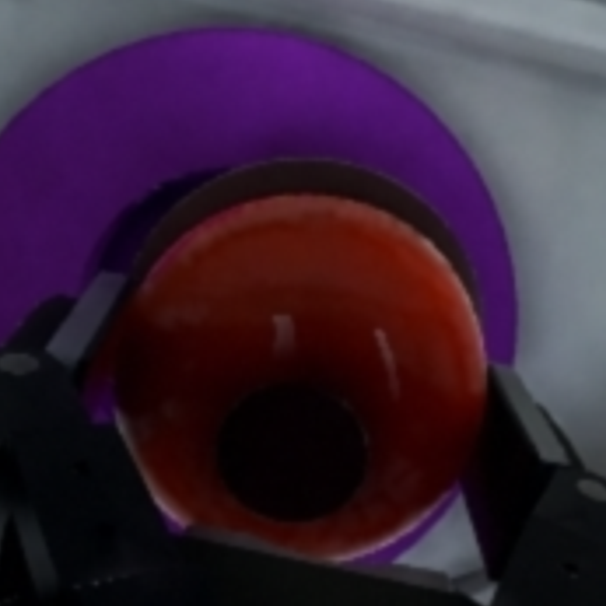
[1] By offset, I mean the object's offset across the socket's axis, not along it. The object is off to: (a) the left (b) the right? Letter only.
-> b
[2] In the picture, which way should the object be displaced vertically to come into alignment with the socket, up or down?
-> Down
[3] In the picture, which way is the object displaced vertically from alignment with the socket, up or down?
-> Up
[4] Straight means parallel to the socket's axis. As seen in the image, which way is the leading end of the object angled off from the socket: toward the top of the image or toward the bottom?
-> top
